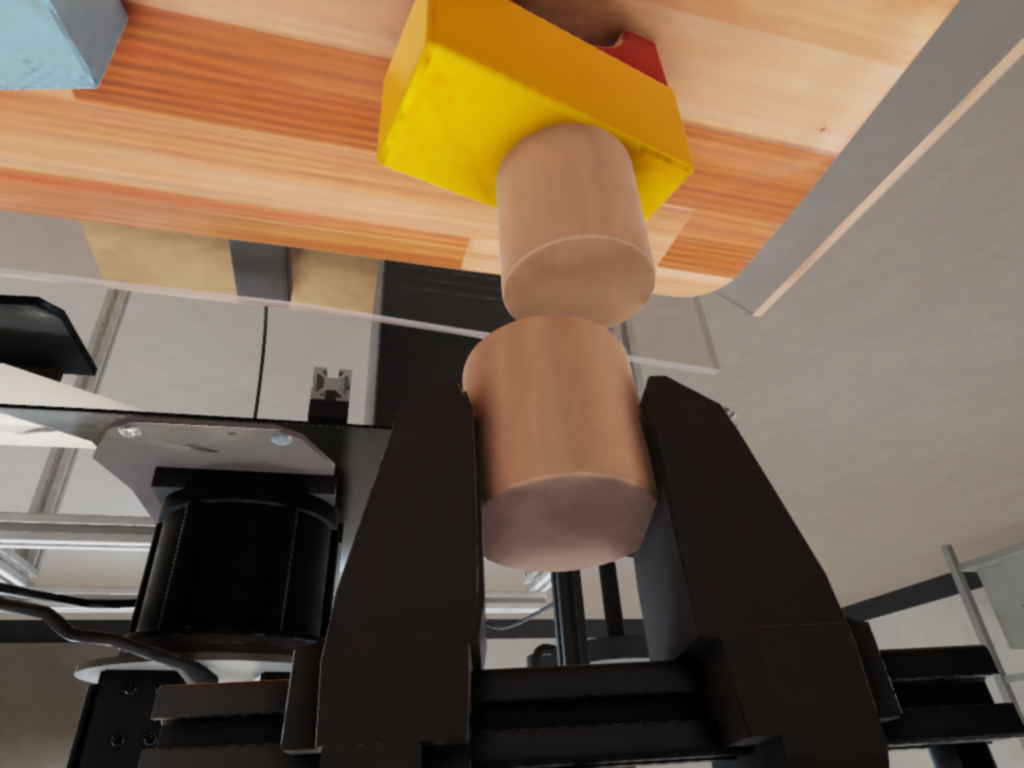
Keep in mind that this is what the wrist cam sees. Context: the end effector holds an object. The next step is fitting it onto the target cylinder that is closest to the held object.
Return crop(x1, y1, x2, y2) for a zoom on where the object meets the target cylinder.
crop(250, 120, 750, 620)
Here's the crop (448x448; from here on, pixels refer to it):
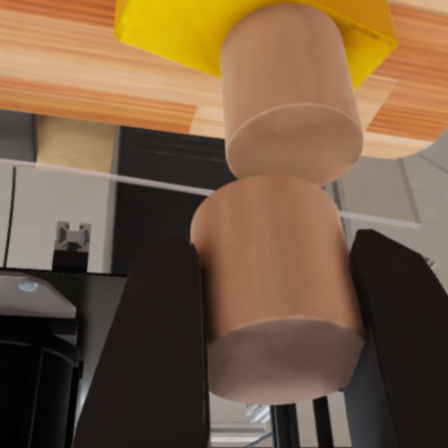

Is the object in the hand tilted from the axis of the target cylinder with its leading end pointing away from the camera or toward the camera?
Away

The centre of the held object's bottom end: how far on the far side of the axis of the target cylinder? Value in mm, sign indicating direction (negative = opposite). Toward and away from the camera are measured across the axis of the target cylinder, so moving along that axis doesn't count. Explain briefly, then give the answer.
Leading end at (264, 227), target cylinder at (294, 154)
Gap along the axis ≈ 15.8 mm
Pushed straight on, it lands at (258, 164)
Its miss has a component of 5.2 px away from the camera
Scale that way ≈ 3.01 px/mm
Offset = 5.2 / 3.01 = 1.7 mm
Final answer: +1.7

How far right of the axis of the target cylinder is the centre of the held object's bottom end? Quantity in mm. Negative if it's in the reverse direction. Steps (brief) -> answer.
Leading end at (264, 227), target cylinder at (294, 154)
Gap along the axis ≈ 15.8 mm
Pushed straight on, it lands at (258, 164)
Its miss has a component of 36.9 px left
Scale that way ≈ 4.81 px/mm
Offset = 36.9 / 4.81 = 7.7 mm
Final answer: -7.7

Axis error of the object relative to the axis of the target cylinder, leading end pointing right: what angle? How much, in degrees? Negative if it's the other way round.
-2

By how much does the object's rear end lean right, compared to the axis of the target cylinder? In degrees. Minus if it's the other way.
+2
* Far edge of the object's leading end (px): (272, 271)
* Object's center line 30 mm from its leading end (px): (281, 365)
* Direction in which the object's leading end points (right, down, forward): [-0.06, -0.75, 0.66]
